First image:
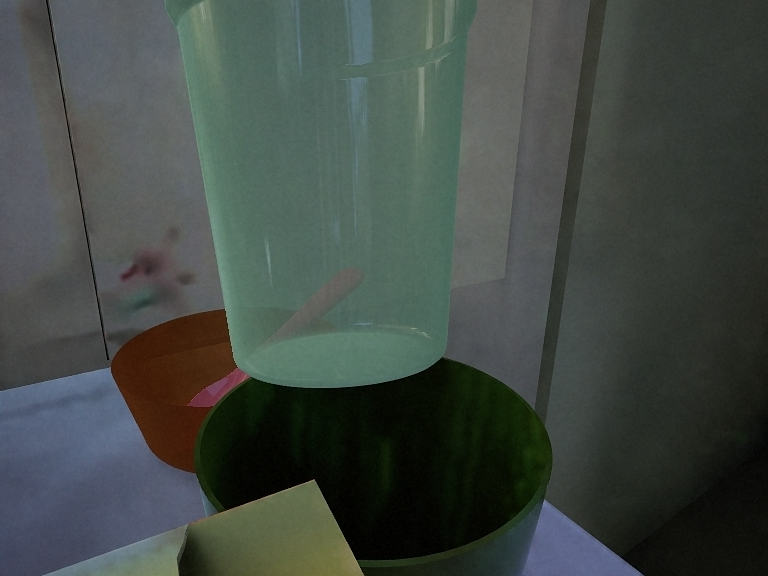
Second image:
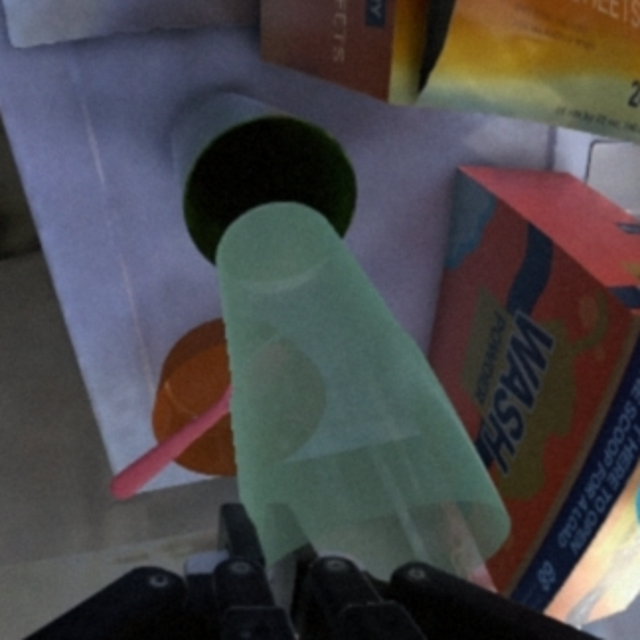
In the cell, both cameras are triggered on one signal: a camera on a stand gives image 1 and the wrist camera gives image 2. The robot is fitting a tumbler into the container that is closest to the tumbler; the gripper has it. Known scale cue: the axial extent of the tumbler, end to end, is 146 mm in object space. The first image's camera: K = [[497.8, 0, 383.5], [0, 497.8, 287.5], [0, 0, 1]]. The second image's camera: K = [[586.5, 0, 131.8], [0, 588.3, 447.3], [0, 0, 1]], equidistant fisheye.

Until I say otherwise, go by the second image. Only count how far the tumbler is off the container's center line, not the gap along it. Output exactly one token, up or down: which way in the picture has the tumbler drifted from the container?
down
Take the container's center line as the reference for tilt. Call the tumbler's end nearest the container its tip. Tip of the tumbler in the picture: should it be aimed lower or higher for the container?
lower
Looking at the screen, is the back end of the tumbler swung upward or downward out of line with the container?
downward
